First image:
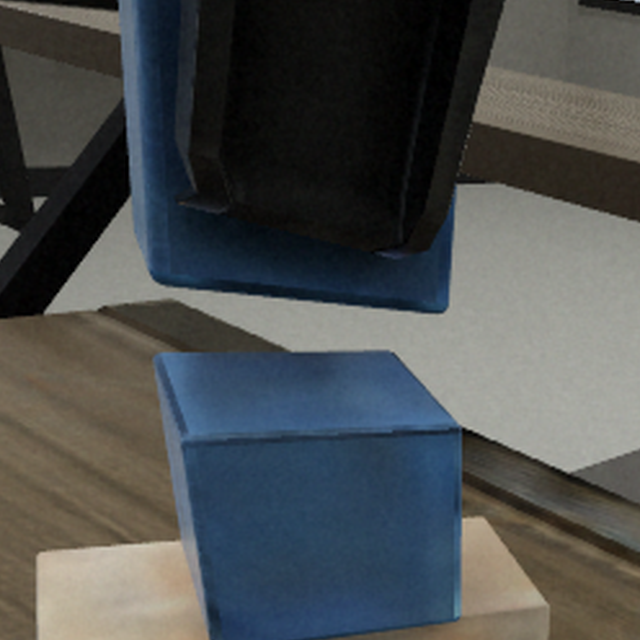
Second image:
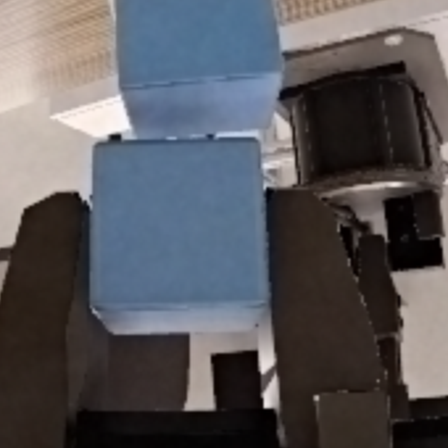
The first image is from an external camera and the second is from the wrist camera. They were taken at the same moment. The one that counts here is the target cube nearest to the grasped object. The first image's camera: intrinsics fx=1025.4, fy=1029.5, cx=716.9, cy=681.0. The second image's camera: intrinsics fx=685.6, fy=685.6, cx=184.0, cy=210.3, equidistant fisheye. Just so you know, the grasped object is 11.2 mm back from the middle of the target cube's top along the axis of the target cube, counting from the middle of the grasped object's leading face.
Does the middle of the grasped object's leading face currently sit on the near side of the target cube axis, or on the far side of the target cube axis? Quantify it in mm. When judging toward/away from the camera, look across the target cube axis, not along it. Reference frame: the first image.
far side, 5.7 mm

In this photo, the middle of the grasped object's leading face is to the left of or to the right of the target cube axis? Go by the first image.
left

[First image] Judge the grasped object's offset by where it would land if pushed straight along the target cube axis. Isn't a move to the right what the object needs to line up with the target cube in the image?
Yes

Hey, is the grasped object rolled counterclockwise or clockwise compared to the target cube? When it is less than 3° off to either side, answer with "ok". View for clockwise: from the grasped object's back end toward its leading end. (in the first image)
ok

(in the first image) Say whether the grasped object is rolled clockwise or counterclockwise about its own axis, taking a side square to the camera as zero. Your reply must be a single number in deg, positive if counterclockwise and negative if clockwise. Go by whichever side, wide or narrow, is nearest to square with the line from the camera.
8

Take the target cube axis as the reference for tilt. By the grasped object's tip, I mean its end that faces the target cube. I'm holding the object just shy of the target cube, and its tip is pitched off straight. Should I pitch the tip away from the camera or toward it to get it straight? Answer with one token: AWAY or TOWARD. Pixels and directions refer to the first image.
AWAY

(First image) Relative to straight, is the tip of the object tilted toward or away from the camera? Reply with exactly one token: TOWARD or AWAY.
TOWARD
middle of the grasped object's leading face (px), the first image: (288, 277)
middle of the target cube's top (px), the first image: (303, 387)
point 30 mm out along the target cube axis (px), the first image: (280, 102)
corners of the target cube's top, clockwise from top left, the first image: (150, 350), (397, 347), (465, 425), (178, 439)
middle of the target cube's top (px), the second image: (202, 111)
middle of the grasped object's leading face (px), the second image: (177, 168)
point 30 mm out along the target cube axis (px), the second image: (216, 265)
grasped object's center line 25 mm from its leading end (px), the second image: (179, 299)
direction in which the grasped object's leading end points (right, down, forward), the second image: [-0.02, -0.95, 0.30]
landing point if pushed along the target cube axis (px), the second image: (172, 113)
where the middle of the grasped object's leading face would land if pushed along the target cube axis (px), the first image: (296, 371)

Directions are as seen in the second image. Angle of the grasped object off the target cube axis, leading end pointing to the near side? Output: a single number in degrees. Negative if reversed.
-5

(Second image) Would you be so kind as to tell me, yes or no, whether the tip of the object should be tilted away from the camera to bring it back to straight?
No

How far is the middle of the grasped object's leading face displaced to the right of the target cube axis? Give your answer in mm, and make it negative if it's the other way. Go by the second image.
-5.7

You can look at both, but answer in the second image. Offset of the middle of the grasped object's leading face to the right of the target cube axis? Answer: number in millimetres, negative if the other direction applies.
-5.7
